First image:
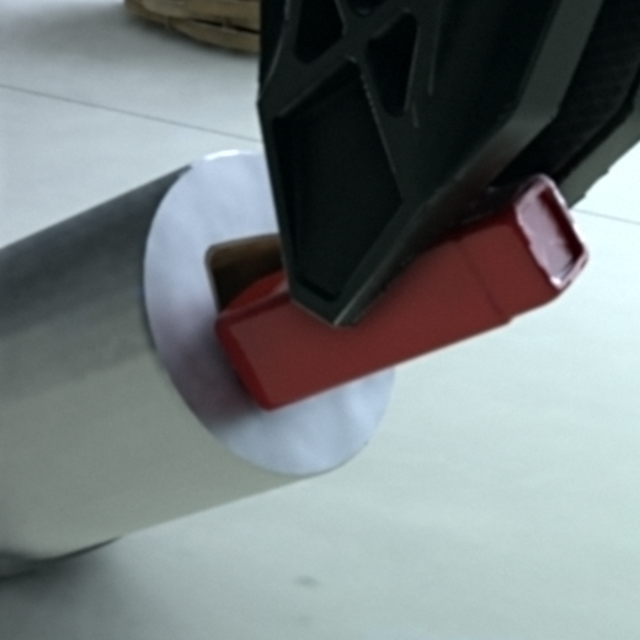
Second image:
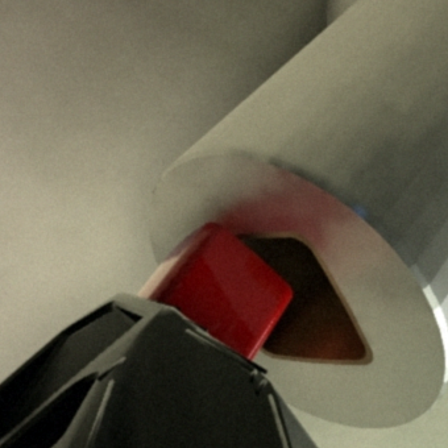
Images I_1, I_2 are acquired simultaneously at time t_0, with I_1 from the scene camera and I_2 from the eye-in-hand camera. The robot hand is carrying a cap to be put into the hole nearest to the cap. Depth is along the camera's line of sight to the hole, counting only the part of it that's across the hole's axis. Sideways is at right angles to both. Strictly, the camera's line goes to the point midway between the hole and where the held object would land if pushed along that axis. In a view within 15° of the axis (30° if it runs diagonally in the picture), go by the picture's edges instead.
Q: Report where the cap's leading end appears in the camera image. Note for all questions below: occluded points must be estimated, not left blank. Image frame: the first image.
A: (263, 346)

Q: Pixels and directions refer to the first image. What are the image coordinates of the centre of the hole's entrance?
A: (277, 311)

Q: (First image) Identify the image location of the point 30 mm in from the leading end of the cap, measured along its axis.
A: (508, 251)

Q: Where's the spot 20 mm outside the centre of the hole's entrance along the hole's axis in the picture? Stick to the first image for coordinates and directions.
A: (422, 257)

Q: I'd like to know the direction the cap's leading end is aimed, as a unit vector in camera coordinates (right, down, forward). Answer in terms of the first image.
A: [-0.84, 0.31, 0.45]

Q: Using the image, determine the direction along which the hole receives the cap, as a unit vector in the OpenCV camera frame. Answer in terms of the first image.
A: [-0.79, 0.27, 0.55]

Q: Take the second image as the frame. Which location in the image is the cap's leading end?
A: (230, 271)

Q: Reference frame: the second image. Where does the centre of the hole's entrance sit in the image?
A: (282, 300)

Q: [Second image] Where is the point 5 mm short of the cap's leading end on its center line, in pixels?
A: (203, 309)

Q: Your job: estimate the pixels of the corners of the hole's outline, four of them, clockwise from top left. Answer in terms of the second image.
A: (196, 243), (304, 234), (375, 362), (263, 355)

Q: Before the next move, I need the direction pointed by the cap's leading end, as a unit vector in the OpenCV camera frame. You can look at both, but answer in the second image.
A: [0.52, -0.64, 0.57]

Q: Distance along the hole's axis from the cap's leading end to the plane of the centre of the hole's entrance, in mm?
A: 1 mm

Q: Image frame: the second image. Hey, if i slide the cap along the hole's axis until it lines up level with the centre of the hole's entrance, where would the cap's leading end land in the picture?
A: (237, 264)

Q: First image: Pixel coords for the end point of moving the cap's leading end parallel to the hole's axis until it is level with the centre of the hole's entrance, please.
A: (254, 349)

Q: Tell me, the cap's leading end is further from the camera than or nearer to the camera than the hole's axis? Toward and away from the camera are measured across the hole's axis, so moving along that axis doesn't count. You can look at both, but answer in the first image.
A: nearer

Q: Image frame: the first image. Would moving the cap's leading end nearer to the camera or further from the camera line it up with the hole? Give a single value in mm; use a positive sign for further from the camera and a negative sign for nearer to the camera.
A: 5

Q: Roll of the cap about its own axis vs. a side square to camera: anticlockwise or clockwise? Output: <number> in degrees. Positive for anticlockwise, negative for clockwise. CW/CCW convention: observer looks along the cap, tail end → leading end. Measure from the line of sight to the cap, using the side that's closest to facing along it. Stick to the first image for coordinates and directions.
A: 15

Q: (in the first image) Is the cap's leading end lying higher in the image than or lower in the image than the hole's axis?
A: lower

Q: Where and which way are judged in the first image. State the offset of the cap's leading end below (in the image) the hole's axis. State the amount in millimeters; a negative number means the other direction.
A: 3

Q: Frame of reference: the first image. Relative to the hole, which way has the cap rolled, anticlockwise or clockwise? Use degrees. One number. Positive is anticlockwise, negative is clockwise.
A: 21

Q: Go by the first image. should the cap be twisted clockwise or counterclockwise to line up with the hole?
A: clockwise

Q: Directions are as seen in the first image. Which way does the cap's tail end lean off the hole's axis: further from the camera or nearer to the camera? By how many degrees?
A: further, 6 degrees

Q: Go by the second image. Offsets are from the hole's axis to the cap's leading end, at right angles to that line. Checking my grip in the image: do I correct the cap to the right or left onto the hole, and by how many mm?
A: Right, 6 mm

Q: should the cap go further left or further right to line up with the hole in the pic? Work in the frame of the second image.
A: further right
